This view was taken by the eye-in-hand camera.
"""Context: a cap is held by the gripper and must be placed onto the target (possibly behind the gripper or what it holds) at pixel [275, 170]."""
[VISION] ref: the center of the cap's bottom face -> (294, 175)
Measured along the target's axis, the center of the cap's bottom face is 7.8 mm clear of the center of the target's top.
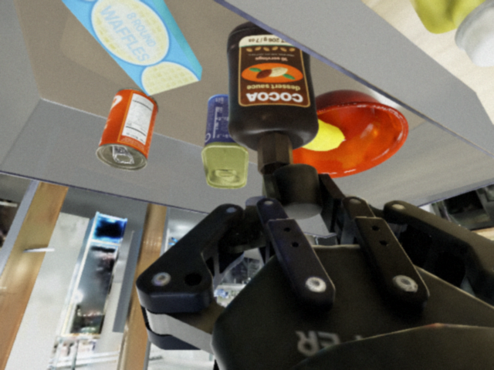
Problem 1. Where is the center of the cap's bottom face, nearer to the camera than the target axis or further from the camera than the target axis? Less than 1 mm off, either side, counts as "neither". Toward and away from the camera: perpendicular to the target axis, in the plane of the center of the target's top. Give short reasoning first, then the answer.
Leading end at (294, 175), target at (275, 170)
Gap along the axis ≈ 7.8 mm
Pushed straight on, it lands at (293, 165)
Its miss has a component of 3.9 px nearer to the camera
Scale that way ≈ 0.74 px/mm
Offset = 3.9 / 0.74 = 5.3 mm
So: nearer
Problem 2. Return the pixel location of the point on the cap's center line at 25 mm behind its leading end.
(298, 210)
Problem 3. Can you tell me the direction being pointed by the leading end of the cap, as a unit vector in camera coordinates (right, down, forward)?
[-0.01, -0.89, 0.46]
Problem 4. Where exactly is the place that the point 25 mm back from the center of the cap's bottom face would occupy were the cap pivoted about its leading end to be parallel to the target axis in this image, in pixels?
(297, 210)
